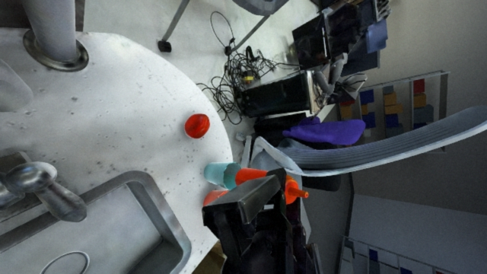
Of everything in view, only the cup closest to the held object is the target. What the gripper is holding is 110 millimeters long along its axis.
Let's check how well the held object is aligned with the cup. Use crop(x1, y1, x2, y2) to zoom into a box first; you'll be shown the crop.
crop(200, 90, 360, 250)
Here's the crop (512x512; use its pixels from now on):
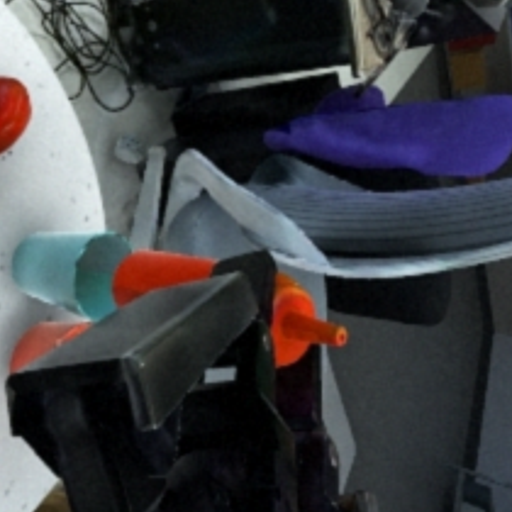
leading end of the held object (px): [141, 283]
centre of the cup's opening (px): [107, 277]
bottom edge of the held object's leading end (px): [133, 317]
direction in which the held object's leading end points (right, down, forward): [-0.51, 0.02, 0.86]
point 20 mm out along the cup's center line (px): [134, 281]
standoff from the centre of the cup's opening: 24 mm
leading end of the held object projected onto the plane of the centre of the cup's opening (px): [107, 277]

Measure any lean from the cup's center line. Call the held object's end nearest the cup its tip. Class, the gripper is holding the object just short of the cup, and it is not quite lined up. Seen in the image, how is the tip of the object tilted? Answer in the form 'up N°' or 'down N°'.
up 7°

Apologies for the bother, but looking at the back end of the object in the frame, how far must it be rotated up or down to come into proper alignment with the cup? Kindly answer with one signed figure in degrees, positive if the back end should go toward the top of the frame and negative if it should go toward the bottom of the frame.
+7°

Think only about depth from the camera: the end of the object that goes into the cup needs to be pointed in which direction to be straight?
Toward the camera

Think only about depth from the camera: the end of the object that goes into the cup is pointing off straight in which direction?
Away from the camera

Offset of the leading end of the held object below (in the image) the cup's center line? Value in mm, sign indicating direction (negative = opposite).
0
